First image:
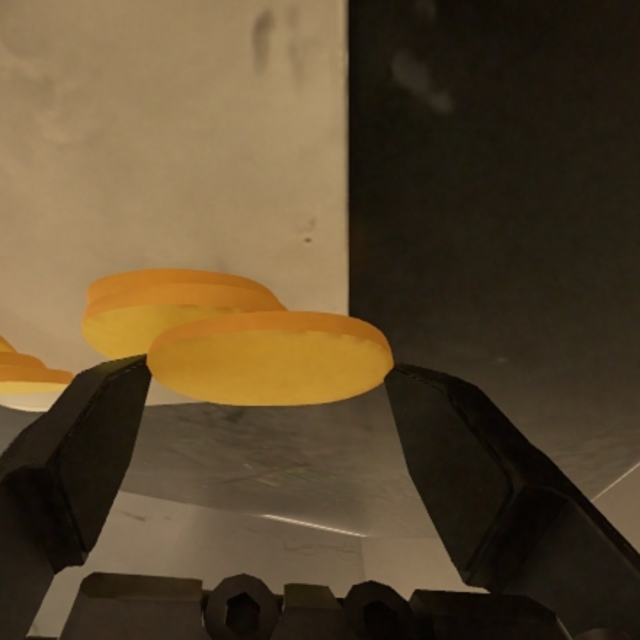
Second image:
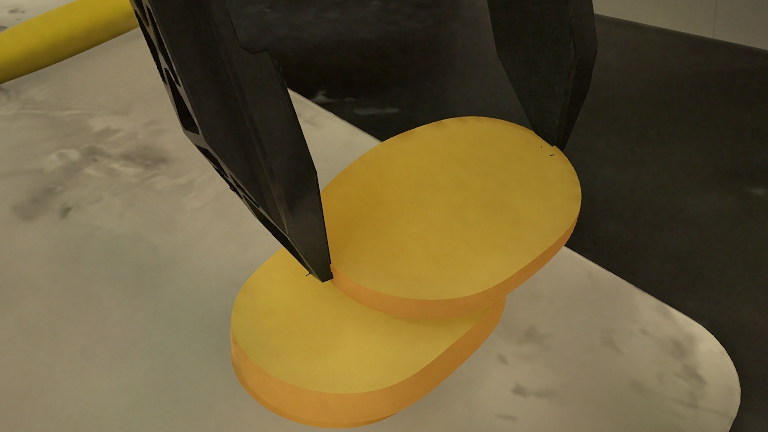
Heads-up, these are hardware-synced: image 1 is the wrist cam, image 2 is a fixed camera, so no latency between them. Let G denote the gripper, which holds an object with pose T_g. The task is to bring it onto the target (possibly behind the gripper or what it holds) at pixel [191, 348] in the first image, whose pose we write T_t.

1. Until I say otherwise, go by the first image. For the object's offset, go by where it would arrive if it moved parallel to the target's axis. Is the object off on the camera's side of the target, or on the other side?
the camera's side
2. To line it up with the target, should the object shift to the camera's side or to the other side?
the other side
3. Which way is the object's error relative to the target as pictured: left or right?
Right
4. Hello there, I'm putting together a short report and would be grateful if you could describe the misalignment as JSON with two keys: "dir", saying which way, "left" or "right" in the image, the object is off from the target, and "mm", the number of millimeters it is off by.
{"dir": "right", "mm": 24.7}
